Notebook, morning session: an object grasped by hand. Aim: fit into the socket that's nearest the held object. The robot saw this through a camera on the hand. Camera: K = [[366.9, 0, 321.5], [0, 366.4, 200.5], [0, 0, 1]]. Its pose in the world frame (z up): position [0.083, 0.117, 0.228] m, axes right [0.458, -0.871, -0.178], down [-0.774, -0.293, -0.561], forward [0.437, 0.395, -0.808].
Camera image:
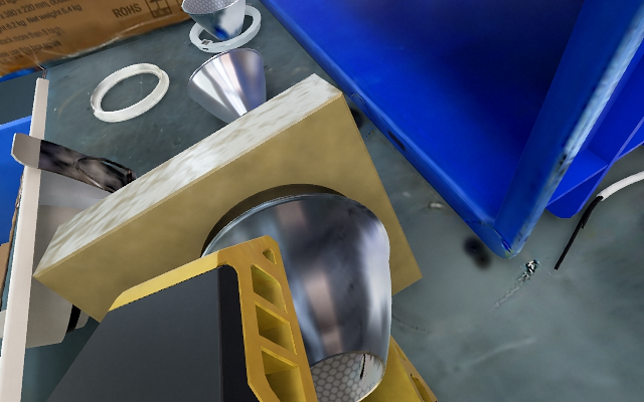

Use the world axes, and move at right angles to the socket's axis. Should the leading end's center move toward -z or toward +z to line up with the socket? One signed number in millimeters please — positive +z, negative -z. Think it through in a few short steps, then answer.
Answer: Move to the right ≈ -1.0 mm, along [0.76, -0.64, -0.07]
Move away from the viewer ≈ 8.3 mm, along [-0.27, -0.22, -0.94]
z: -1.0 × -0.07 + 8.3 × -0.94 = -7.7 mm
Answer: -7.7
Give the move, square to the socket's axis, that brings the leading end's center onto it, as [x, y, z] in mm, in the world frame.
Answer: [-3.1, -1.1, -7.7]
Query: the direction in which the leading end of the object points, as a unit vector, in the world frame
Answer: [0.63, 0.72, -0.29]
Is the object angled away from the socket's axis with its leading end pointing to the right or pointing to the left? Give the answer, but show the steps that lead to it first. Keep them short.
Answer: Leading end at (298, 275)
30 mm back along its center line: (320, 341)
If it were straight, that would be at (322, 336)
The difference has a component of 3.5 px to the left
At about 3.16 px/mm, that's 3.5 / 3.16 = 1.1 mm
Its rear end leans asin(1.1 / 30) = 2° that way, so its leading end points to the right
Answer: Right
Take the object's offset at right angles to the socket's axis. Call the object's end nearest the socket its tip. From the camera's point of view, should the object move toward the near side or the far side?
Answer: Toward the far side.
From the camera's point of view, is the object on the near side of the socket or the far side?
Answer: The near side.
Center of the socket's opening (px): (290, 261)
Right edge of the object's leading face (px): (388, 241)
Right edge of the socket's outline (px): (368, 229)
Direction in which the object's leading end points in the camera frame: [-0.29, -0.54, 0.79]
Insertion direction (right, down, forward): [-0.31, -0.48, 0.82]
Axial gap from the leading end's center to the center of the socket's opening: 19.5 mm
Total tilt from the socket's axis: 4°
